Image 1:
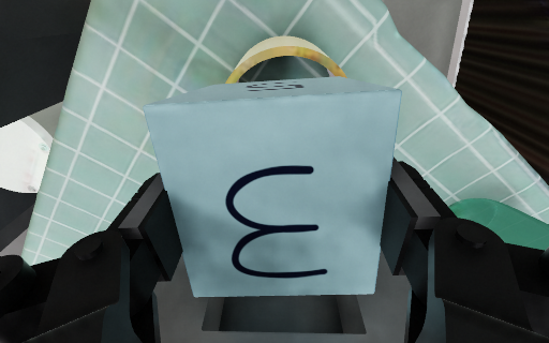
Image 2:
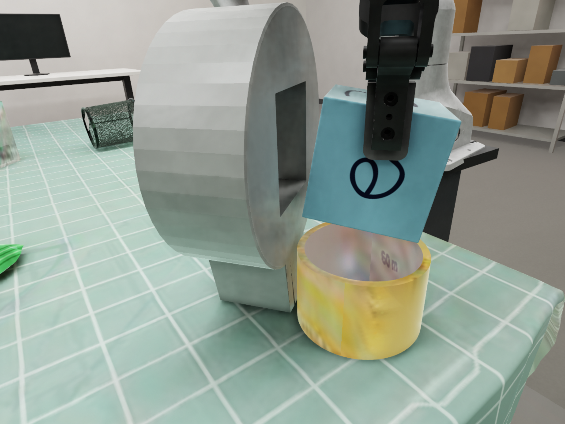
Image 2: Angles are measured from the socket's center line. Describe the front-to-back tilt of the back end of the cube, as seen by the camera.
Leaning away from the camera

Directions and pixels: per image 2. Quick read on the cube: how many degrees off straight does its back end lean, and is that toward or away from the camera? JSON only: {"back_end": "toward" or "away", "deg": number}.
{"back_end": "away", "deg": 7.0}

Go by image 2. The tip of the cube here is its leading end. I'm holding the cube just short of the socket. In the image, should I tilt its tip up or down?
Down
